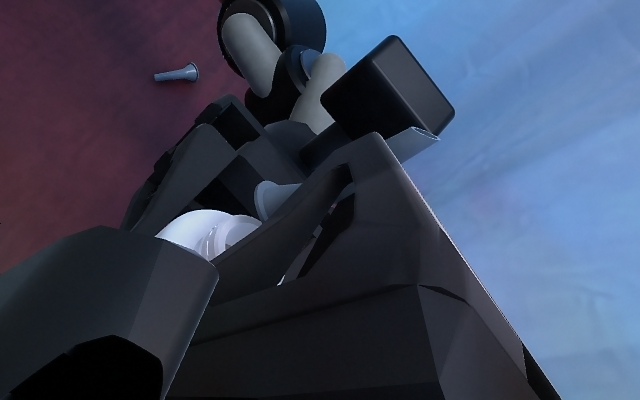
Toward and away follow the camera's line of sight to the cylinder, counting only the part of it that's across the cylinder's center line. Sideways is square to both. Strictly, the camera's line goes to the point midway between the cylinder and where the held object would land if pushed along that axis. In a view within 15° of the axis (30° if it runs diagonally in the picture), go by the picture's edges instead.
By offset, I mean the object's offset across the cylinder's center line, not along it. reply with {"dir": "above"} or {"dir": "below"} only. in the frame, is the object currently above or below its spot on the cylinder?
{"dir": "above"}
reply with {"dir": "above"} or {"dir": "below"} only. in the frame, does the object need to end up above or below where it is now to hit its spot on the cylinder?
{"dir": "below"}
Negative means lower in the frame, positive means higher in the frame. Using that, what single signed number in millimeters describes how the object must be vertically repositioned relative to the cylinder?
-4 mm
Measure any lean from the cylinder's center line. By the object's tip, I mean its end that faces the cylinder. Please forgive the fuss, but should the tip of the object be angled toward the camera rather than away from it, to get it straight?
No
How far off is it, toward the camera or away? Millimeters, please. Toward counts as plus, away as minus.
-8 mm
